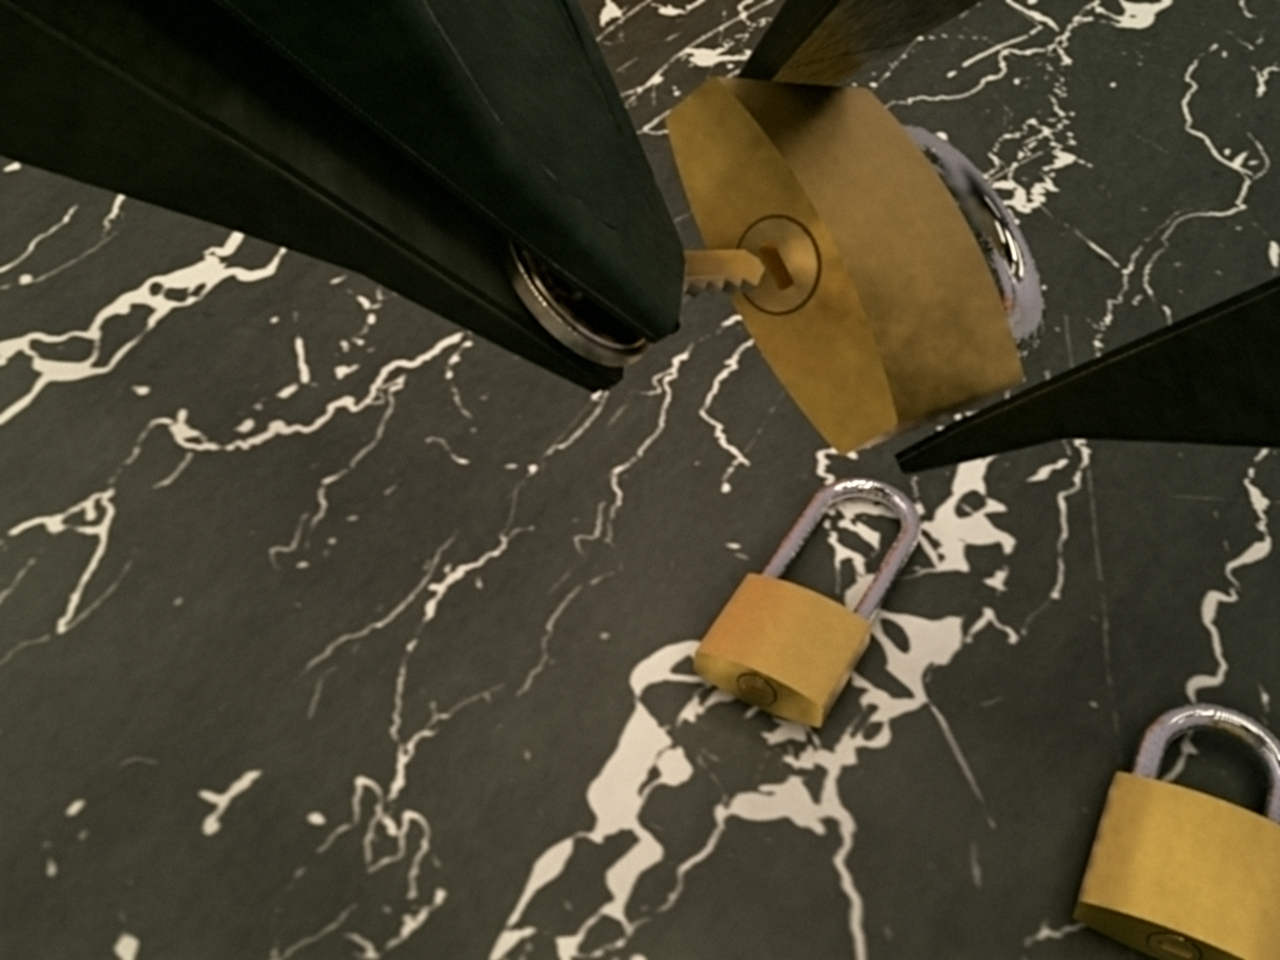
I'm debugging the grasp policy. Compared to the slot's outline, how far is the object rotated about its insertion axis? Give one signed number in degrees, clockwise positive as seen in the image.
-8°

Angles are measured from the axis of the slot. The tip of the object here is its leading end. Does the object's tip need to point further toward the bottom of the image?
No

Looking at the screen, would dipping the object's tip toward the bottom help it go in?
No

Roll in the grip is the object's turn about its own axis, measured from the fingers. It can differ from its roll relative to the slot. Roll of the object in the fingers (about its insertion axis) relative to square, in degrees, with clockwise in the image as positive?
-10°

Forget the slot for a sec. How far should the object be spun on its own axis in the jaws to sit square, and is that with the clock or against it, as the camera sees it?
10 degrees with the clock
